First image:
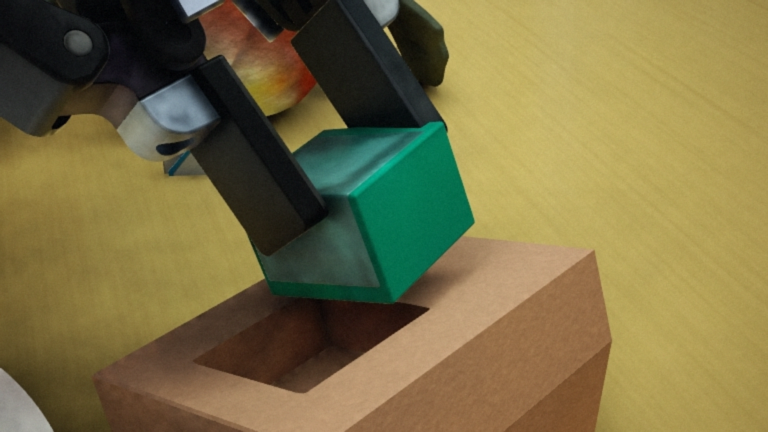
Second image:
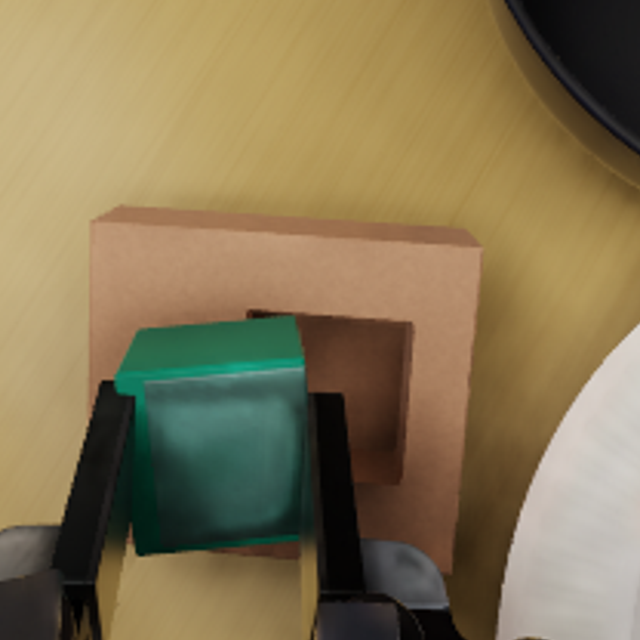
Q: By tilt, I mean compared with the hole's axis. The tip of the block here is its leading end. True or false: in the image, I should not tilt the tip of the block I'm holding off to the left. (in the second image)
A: True
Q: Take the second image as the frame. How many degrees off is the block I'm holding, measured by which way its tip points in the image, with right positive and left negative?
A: -6.4°
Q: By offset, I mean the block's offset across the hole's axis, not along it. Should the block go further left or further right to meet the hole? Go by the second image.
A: right
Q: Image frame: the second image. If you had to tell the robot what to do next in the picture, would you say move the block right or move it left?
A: I'd say move it right.
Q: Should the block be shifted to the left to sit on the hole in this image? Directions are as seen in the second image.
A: No
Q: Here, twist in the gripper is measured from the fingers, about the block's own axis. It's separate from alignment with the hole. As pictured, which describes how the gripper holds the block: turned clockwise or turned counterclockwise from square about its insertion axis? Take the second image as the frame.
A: It's held turned counterclockwise from square.
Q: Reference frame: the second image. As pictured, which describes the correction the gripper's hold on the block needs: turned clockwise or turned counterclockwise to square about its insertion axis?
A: It needs to be turned clockwise.
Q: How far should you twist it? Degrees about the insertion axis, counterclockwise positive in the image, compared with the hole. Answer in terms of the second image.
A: -7.4
